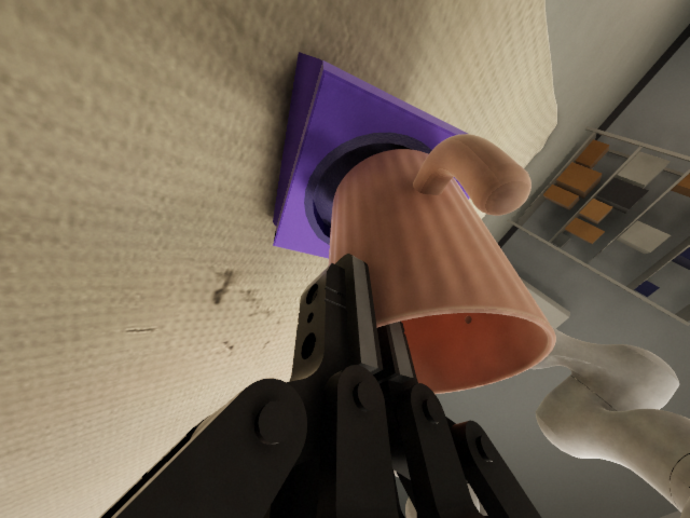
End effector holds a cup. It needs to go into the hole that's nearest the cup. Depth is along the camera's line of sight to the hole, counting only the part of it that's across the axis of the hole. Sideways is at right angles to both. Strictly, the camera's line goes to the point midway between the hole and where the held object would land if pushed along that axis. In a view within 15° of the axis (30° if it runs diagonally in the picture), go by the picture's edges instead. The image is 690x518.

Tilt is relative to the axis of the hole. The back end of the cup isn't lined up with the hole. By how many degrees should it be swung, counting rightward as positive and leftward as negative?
+3°

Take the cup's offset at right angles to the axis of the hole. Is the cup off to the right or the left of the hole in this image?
The right

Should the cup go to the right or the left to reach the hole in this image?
The left

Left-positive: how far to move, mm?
10.3 mm
